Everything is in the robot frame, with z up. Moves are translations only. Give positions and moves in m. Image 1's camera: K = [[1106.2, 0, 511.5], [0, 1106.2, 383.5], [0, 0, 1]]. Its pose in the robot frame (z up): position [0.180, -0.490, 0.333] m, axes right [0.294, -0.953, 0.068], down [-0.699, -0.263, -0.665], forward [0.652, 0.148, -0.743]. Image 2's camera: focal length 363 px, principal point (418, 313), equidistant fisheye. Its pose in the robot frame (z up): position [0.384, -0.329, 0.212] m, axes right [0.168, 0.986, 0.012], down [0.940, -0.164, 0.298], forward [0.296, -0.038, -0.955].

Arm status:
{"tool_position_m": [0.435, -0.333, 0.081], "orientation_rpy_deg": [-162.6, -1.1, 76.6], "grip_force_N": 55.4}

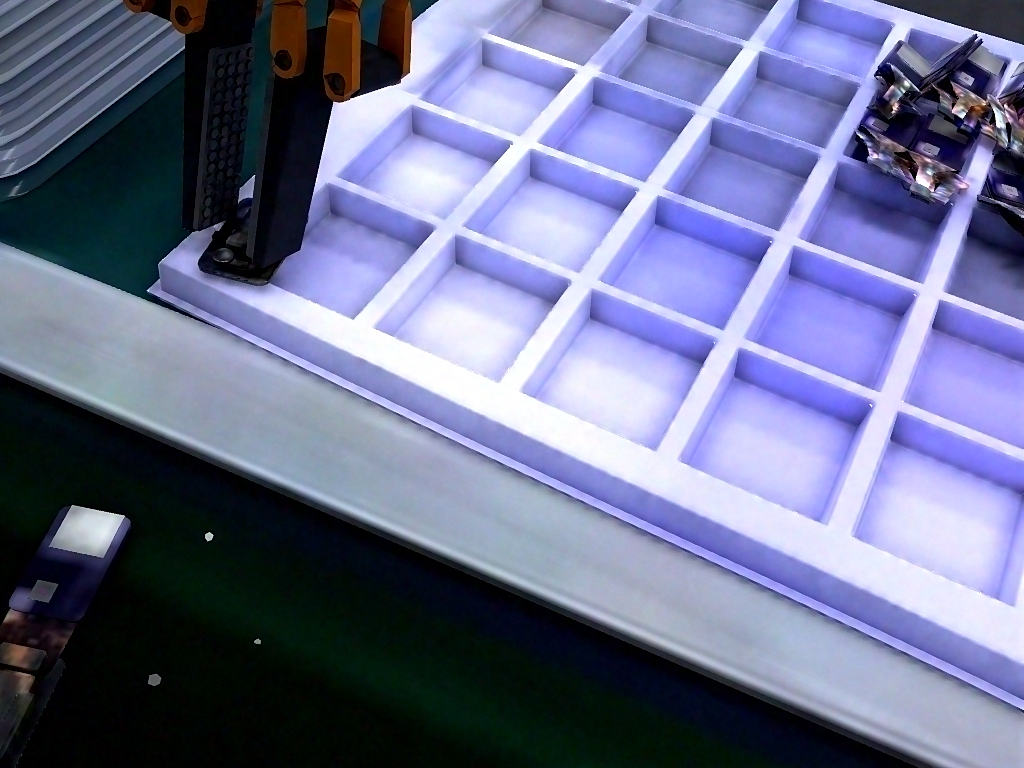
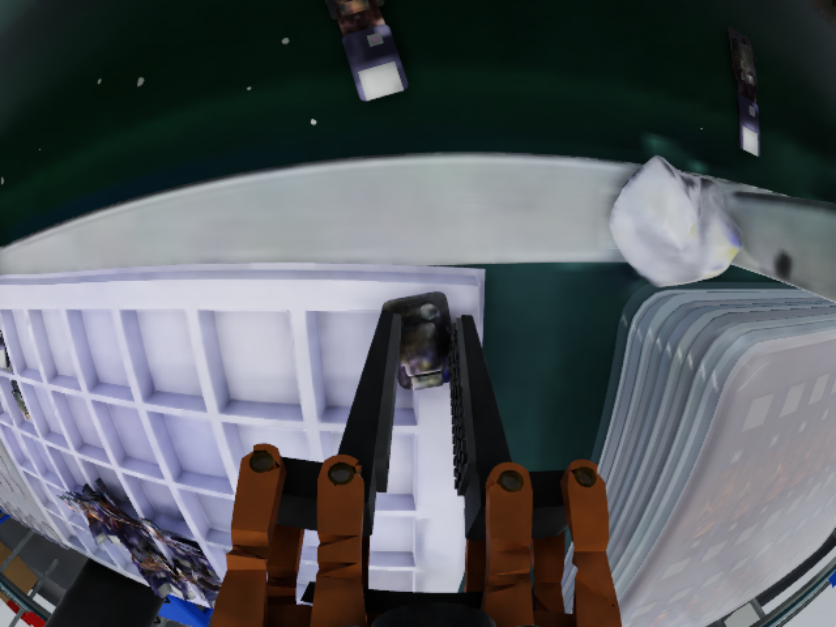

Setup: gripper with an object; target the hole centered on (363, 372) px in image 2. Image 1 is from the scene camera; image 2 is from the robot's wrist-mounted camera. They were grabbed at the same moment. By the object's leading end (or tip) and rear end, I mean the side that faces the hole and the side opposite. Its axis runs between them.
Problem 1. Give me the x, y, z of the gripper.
[0.435, -0.333, 0.081]

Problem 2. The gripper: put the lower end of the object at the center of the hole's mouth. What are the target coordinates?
[0.446, -0.360, 0.079]
